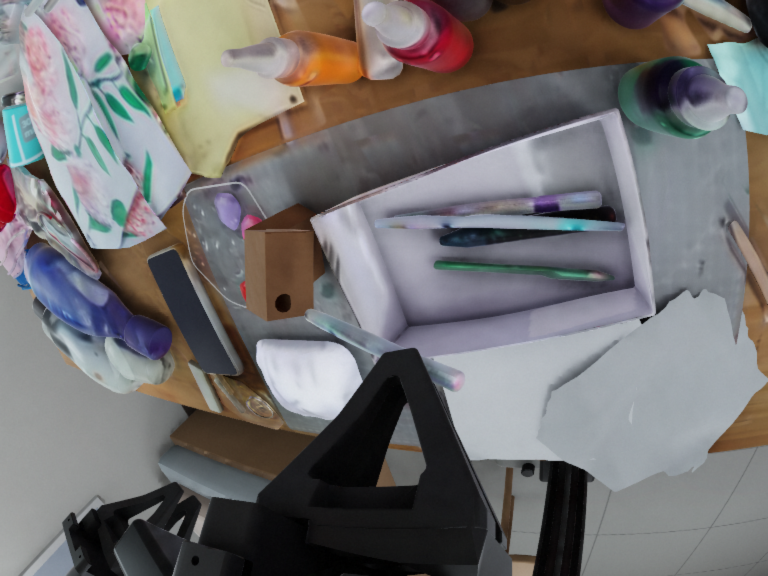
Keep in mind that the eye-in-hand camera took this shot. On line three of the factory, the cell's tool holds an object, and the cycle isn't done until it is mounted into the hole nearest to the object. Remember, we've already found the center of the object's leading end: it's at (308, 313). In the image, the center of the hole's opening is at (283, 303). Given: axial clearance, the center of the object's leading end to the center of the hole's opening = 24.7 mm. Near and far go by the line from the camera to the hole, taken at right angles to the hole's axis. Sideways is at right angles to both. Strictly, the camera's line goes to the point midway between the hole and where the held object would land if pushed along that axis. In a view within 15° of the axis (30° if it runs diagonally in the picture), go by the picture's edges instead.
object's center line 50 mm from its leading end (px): (370, 343)
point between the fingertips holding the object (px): (404, 358)
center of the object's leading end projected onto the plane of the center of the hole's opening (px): (288, 304)
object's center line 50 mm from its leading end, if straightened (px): (364, 339)
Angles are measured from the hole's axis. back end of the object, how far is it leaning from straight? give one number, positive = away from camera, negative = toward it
+5°
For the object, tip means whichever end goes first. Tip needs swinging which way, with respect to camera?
Away from the camera.
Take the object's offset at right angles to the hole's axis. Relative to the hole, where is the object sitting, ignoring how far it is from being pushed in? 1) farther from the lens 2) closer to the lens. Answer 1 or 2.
1
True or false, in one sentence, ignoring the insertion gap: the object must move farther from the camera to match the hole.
False, it must not move farther from the camera.
